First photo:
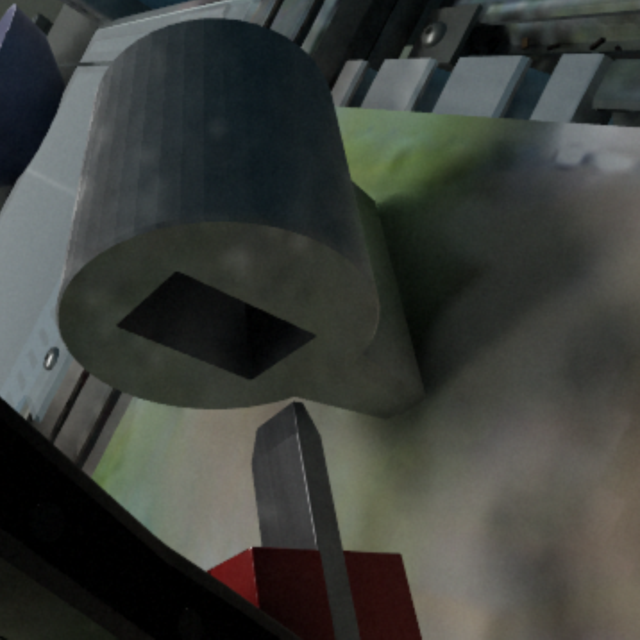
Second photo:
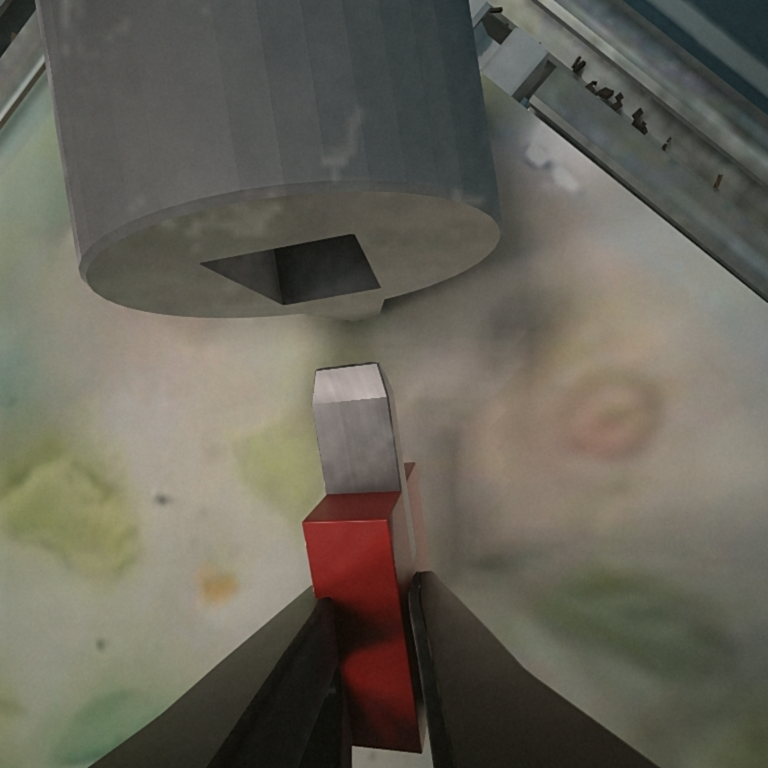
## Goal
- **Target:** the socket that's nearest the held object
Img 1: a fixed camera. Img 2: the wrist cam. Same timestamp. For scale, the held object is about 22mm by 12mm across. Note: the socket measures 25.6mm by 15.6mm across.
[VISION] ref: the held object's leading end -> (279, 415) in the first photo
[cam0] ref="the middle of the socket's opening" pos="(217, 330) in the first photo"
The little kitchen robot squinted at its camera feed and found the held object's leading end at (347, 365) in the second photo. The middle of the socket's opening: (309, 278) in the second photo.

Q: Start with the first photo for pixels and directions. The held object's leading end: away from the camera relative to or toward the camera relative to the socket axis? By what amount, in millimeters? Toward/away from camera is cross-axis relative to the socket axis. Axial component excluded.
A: 5.5 mm away

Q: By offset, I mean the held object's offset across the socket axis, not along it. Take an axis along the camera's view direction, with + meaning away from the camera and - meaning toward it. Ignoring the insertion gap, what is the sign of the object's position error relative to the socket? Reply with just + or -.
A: +
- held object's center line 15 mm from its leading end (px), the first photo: (297, 527)

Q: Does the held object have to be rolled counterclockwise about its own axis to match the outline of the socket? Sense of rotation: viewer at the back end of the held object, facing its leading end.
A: no
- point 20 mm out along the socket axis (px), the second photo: (334, 436)
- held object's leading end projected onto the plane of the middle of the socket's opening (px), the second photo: (335, 291)
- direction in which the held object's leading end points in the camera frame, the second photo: [-0.14, -0.98, -0.13]

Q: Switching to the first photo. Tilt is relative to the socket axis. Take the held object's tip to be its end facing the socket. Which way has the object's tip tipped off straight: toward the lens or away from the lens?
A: Toward the lens, by 6°.

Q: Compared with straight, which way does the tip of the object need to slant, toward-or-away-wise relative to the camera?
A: Away from the camera

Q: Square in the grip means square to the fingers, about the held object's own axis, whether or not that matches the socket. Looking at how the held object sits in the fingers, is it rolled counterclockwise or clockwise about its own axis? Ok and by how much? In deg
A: 13° counterclockwise

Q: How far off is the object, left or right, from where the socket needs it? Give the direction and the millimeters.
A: 8.2 mm right

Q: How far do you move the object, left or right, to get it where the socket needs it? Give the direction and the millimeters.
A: 8.2 mm left

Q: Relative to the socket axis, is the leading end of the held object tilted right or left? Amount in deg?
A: 4° left

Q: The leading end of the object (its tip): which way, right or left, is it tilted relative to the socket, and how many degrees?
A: Left, 4°
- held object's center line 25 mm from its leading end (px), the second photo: (371, 524)
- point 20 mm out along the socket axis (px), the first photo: (220, 462)
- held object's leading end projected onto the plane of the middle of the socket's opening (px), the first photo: (273, 349)

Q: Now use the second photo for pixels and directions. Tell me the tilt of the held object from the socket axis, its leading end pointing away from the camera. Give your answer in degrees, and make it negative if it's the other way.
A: -7

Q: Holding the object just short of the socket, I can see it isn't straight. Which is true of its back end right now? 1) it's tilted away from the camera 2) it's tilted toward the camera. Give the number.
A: 1
